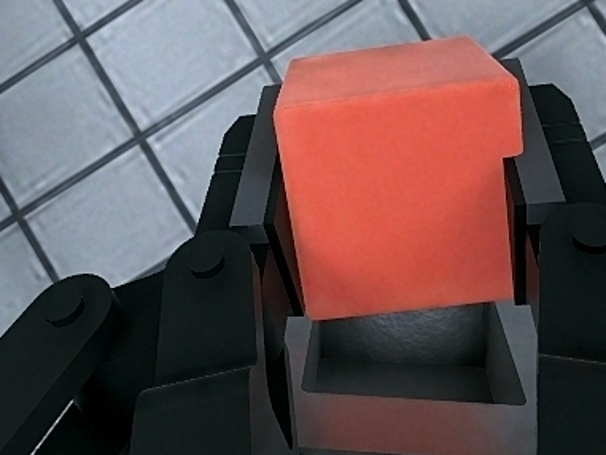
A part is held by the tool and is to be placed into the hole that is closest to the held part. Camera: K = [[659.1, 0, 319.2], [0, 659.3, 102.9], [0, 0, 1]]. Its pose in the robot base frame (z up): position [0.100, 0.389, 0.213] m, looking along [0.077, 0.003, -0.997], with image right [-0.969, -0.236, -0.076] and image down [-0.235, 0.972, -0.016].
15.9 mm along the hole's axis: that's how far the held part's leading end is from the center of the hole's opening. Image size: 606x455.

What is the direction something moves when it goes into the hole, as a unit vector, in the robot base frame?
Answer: [-0.20, 0.95, -0.25]
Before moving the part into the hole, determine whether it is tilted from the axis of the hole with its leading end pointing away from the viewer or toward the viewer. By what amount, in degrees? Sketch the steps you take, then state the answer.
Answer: If it were straight, the part would be seen about 64° from end-on
It's seen about 61° from end-on
Its tail end leans 64 - 61 = 3° toward the viewer, so its leading end points away from the viewer
So: Away, 3°
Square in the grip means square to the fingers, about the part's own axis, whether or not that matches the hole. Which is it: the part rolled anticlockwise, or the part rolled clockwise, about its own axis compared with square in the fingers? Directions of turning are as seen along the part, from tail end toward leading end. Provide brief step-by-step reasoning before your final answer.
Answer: Across its leading end, its midline runs from (311, 267) to (506, 245)
Square in the fingers, that would run from (312, 262) to (508, 250)
So it's rolled about 6° anticlockwise
So: Anticlockwise
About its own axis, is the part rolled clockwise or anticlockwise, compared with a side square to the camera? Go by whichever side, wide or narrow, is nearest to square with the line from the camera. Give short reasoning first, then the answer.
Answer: Across its leading end, its midline runs from (311, 267) to (506, 245)
Square to the camera, that would run from (311, 265) to (507, 247)
So it's rolled about 3° anticlockwise
So: Anticlockwise
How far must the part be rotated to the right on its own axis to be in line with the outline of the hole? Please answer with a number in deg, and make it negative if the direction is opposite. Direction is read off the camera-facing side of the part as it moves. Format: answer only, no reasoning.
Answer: -3
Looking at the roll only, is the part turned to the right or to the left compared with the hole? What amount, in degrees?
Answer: Right, 3°
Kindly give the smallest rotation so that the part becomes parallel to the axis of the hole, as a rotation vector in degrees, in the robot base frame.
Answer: [3, -1, -8]
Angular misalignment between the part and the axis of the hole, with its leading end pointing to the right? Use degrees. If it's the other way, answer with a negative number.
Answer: +8
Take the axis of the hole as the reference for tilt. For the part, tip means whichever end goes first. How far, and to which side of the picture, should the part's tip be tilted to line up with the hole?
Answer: 8° to the left
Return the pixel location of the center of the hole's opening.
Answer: (407, 334)
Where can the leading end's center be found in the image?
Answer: (407, 256)
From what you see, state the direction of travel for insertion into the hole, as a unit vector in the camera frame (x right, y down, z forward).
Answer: [-0.01, 0.97, 0.24]
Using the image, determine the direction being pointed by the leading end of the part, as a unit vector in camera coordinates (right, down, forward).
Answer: [0.14, 0.95, 0.27]
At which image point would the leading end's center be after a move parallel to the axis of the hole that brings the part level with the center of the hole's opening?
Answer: (404, 334)
